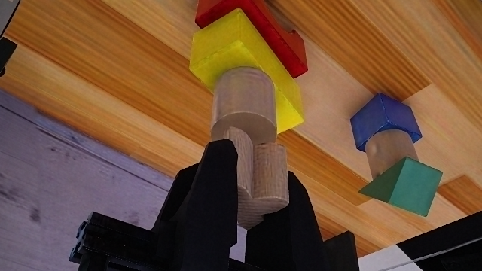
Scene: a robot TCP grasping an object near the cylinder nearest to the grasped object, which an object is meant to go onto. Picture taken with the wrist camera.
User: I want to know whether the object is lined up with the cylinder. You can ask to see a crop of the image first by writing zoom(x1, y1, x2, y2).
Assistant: zoom(140, 70, 320, 250)
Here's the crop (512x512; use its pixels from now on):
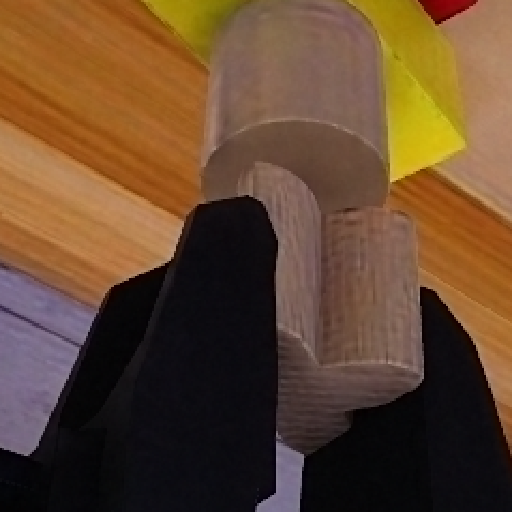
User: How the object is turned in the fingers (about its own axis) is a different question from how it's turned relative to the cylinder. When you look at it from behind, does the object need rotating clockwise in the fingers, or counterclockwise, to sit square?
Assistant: clockwise
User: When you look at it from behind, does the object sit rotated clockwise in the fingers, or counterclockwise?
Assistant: counterclockwise
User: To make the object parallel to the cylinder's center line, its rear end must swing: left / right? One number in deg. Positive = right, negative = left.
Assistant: 1
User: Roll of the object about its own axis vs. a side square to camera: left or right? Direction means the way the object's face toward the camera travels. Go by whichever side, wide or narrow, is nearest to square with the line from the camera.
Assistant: right
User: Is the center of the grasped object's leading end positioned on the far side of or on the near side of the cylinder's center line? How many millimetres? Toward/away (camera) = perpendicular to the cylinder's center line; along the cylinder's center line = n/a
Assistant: near side, 5.7 mm
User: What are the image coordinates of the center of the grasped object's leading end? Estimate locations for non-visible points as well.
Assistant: [297, 242]
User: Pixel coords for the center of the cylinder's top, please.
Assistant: [294, 188]
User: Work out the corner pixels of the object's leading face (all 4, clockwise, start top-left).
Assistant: [251, 156], [425, 214], [337, 315], [178, 267]
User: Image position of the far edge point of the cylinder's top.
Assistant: [294, 249]
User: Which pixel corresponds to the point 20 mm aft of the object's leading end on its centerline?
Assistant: [294, 365]
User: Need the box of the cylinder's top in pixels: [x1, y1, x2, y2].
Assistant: [199, 119, 390, 248]
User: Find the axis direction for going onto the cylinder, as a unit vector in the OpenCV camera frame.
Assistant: [0.02, -0.74, 0.68]
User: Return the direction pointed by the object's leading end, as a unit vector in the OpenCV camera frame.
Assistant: [0.03, -0.74, 0.67]
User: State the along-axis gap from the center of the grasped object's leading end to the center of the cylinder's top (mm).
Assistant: 15.3 mm
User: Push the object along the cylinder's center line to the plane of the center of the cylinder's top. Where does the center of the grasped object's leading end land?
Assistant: [298, 161]
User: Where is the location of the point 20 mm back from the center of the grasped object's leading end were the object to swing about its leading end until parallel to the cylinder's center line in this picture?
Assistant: [296, 364]
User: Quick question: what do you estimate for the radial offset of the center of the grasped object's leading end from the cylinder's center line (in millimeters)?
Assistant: 5.7 mm
